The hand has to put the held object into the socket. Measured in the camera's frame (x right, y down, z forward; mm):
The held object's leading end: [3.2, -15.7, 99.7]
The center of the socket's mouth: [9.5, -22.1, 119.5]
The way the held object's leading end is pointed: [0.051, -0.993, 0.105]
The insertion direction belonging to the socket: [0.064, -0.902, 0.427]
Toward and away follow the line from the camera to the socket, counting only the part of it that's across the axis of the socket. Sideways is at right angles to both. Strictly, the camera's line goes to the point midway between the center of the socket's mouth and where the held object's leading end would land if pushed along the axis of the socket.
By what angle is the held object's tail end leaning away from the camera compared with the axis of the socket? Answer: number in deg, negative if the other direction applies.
19
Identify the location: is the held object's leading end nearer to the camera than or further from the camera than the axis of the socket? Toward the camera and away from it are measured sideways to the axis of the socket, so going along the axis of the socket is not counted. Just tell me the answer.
nearer
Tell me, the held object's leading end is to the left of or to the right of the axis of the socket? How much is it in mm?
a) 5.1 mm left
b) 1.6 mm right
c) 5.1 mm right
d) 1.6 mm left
a
